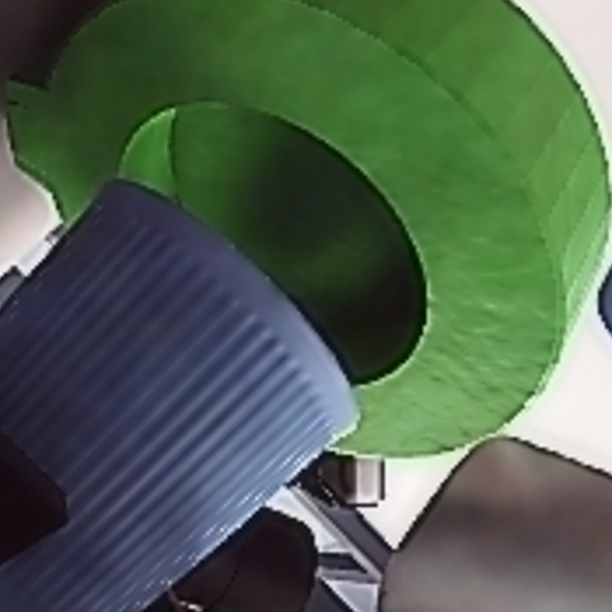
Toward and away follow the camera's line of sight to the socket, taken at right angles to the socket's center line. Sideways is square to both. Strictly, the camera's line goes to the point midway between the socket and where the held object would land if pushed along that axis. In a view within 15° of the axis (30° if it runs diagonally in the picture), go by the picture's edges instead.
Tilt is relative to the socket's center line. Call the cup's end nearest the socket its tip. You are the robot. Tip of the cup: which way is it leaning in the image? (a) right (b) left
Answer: a
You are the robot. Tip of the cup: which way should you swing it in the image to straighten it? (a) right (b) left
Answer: b
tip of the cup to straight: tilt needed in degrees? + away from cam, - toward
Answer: +20°
